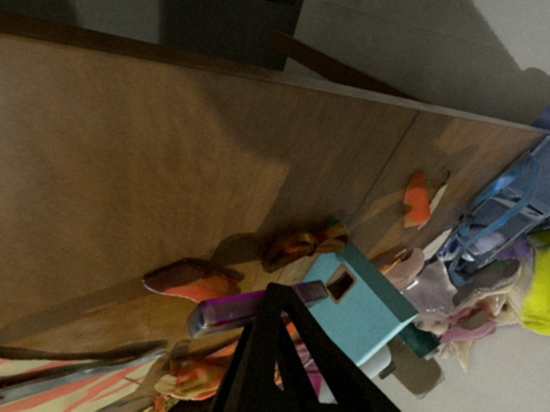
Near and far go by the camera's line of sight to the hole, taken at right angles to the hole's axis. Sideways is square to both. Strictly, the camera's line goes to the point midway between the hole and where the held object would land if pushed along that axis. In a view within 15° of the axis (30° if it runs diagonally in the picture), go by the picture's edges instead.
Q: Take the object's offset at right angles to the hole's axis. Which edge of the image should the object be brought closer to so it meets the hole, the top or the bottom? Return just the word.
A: top
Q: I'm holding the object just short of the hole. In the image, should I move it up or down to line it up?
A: up
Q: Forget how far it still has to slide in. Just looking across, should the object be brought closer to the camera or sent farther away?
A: farther away
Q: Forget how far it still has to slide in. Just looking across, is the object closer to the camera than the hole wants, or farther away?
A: closer
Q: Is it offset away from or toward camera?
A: Toward
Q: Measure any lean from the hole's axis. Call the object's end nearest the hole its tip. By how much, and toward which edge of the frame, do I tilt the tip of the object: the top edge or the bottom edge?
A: 2.1° toward the top edge
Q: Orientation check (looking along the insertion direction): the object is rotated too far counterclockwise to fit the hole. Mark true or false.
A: False
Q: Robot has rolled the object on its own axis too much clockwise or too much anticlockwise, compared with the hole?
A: clockwise
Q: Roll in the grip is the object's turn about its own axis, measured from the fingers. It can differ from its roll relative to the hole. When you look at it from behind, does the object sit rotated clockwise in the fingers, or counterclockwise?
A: clockwise
